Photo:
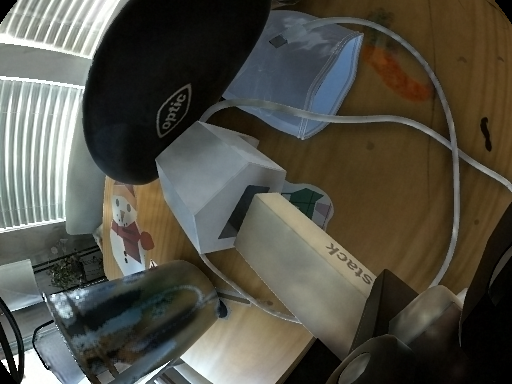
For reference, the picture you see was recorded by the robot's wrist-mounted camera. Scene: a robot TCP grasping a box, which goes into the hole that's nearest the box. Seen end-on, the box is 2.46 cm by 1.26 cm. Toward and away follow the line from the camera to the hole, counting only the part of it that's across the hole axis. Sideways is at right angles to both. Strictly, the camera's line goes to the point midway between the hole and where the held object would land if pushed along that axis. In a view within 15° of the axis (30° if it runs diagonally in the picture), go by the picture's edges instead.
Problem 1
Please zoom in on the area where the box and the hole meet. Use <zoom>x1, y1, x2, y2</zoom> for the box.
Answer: <zoom>180, 100, 420, 340</zoom>
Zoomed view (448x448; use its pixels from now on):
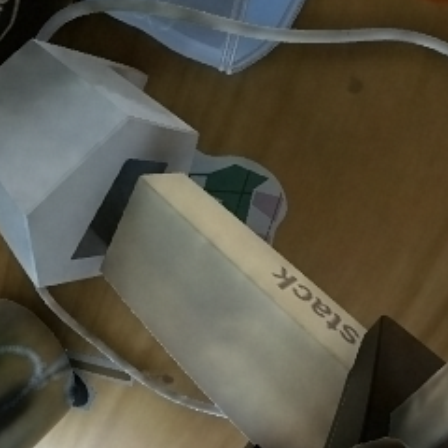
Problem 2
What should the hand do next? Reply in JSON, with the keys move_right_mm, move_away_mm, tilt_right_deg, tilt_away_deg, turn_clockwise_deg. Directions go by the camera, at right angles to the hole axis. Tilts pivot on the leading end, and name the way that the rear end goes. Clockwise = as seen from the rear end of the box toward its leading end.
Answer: {"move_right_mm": -1.5, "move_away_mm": -0.3, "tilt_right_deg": 0, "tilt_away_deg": 5, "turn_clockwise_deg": 8}
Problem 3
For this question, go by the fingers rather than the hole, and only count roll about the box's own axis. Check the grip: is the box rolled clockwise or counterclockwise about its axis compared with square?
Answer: Counterclockwise
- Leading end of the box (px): (139, 222)
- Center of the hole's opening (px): (119, 211)
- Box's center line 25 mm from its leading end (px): (223, 306)
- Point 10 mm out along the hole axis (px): (149, 243)
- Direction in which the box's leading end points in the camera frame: [-0.60, -0.54, 0.59]
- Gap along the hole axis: 4.9 mm
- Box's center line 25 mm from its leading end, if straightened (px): (225, 307)
